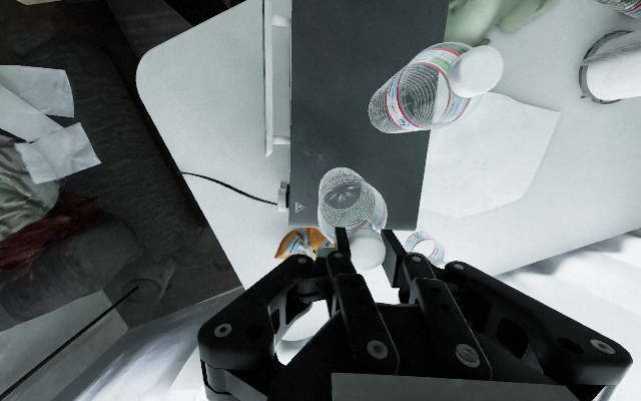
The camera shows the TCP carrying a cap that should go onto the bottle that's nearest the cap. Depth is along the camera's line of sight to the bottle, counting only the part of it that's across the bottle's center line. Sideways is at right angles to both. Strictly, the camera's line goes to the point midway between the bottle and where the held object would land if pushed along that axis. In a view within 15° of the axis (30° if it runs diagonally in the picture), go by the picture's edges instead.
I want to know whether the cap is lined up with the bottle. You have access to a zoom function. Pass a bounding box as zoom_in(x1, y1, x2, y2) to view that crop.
zoom_in(300, 170, 410, 280)
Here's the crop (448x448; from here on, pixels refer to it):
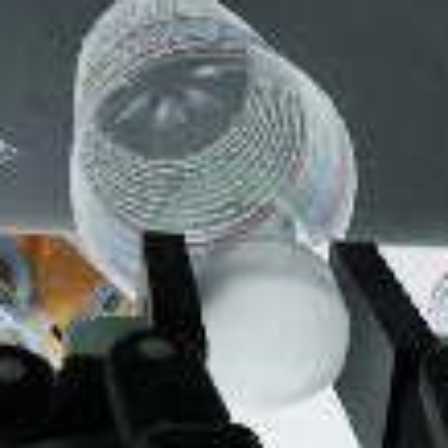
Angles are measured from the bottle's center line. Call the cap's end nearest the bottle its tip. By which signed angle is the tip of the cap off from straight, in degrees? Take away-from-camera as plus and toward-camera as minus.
-9°
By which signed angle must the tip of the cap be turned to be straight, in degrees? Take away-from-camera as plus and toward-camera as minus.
+9°
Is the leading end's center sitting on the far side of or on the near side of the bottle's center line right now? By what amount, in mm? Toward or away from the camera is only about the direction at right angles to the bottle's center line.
Far side, 3 mm
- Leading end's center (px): (256,305)
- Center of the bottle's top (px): (235,242)
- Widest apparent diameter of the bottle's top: 152 px
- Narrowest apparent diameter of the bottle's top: 139 px
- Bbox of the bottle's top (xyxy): [159, 169, 311, 312]
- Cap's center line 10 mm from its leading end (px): (266,342)
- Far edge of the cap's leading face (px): (281,368)
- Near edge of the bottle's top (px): (209,174)
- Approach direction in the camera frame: [0.01, -0.24, 0.97]
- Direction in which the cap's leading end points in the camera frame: [0.01, -0.40, 0.92]
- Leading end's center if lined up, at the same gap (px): (253,286)
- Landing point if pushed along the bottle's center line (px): (238,259)
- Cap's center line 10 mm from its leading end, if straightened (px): (266,333)
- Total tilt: 10°
